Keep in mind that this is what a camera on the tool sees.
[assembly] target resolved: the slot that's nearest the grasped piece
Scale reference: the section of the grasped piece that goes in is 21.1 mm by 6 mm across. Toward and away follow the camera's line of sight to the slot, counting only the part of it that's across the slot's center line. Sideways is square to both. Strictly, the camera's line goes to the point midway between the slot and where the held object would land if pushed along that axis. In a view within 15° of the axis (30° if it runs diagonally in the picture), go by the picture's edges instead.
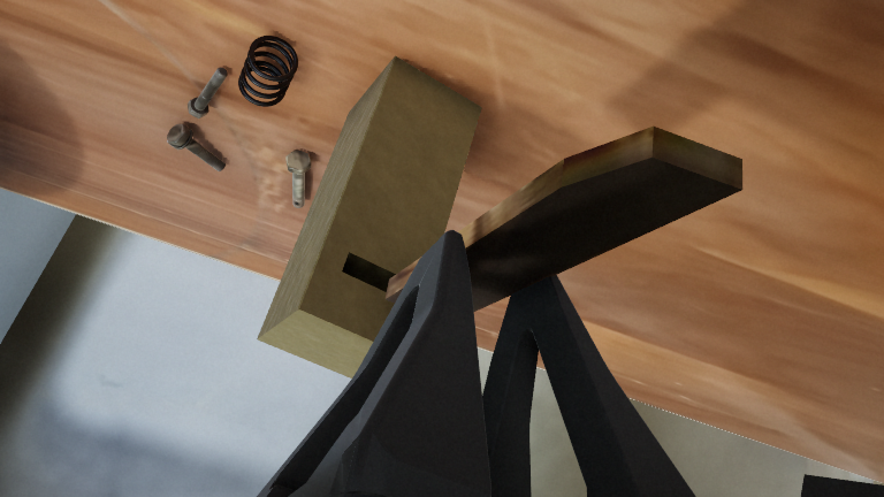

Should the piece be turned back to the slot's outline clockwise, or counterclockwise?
clockwise
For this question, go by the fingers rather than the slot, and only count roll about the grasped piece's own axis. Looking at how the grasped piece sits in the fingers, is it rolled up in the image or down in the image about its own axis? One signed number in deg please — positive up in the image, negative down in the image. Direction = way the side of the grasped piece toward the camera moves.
-6
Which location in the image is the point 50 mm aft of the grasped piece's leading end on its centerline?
(522, 244)
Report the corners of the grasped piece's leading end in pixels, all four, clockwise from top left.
(388, 279), (454, 302), (451, 322), (384, 300)
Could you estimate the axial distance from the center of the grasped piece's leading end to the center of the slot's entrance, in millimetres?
18 mm
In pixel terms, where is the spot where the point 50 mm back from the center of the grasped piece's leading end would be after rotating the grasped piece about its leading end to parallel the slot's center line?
(524, 247)
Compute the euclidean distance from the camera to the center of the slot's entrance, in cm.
21.3 cm
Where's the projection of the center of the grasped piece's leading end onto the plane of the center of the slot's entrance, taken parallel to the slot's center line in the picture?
(392, 315)
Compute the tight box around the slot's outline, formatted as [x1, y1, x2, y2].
[341, 251, 412, 301]
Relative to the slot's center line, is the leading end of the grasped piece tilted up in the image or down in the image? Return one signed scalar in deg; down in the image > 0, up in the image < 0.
1
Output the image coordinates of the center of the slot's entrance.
(378, 277)
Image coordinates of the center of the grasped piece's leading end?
(420, 301)
